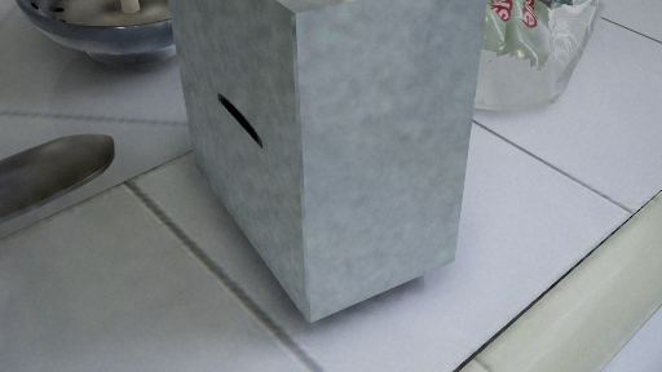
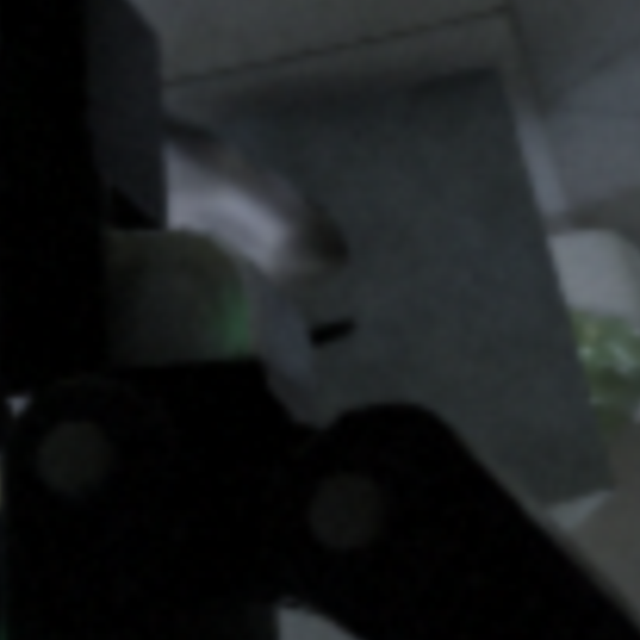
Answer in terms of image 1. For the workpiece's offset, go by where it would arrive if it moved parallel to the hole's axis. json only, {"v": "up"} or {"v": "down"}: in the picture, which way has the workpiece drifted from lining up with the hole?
{"v": "up"}
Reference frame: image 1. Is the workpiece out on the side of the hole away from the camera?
Yes
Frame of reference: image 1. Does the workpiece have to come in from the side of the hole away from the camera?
Yes
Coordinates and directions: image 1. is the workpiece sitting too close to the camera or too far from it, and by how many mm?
too far from the camera, 4 mm
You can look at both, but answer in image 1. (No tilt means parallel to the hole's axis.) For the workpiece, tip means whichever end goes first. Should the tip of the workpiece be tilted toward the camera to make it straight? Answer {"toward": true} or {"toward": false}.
{"toward": true}
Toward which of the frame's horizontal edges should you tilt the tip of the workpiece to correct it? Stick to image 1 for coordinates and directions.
Toward the bottom edge
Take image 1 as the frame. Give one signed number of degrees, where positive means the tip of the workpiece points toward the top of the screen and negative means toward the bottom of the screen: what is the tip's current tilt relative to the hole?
9.1
